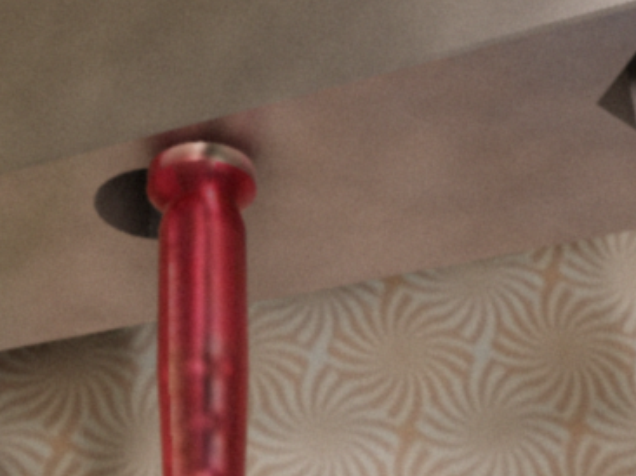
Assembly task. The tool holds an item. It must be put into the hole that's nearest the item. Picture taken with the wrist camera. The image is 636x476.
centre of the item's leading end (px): (201, 168)
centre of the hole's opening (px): (162, 206)
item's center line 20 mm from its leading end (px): (202, 312)
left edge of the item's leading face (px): (147, 167)
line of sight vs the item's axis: 55 degrees
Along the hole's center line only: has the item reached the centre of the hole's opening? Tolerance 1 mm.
yes
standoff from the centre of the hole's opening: 1 mm
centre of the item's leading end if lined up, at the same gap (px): (162, 211)
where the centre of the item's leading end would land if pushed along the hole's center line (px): (201, 163)
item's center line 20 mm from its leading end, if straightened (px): (202, 315)
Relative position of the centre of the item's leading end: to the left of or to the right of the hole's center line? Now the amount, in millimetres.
5 mm right
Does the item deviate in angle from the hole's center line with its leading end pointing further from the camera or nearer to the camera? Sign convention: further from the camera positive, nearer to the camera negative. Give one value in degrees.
2
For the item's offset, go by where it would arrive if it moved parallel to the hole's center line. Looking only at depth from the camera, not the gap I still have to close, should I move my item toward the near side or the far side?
Toward the far side.
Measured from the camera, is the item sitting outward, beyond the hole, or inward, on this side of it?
Inward
